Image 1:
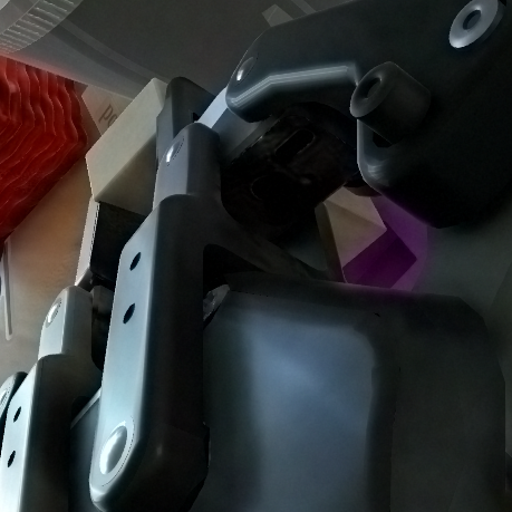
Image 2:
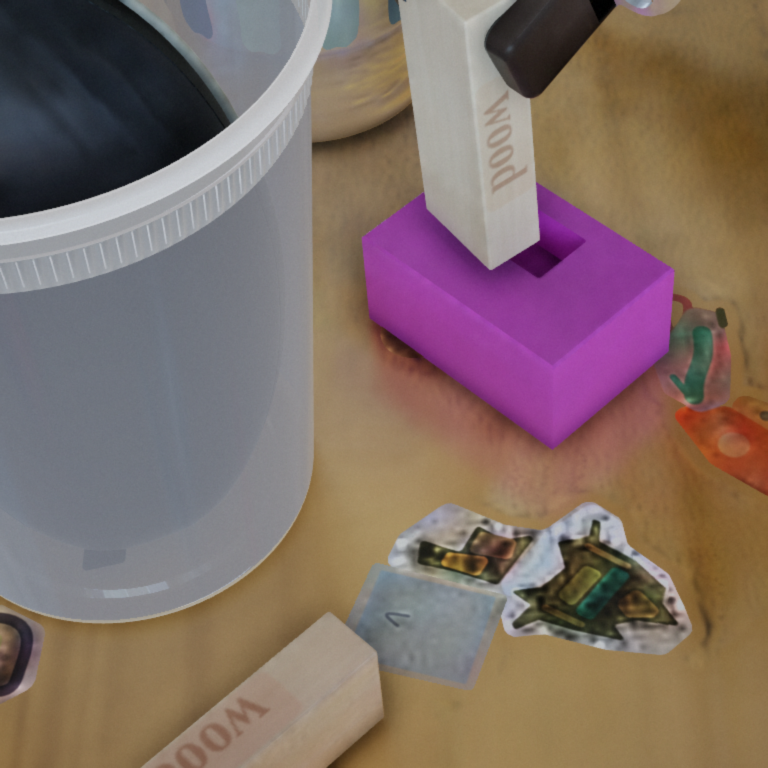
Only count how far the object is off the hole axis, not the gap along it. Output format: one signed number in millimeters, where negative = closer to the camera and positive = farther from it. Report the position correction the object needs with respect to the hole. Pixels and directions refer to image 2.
4
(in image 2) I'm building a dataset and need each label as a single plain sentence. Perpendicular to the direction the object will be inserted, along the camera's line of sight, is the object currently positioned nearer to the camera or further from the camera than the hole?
It is positioned nearer to the camera.
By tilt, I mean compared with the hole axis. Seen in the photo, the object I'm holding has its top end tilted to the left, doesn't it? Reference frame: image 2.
Yes
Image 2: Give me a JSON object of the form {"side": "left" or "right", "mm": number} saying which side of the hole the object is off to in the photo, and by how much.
{"side": "left", "mm": 9}
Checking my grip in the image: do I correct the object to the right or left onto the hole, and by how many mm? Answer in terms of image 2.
Right, 9 mm
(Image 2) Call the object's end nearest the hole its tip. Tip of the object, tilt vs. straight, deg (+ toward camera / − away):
-3.3°
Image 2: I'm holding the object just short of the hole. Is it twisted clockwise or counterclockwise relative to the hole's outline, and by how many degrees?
Clockwise, 9.7 degrees.
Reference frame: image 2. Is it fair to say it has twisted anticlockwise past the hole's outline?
No
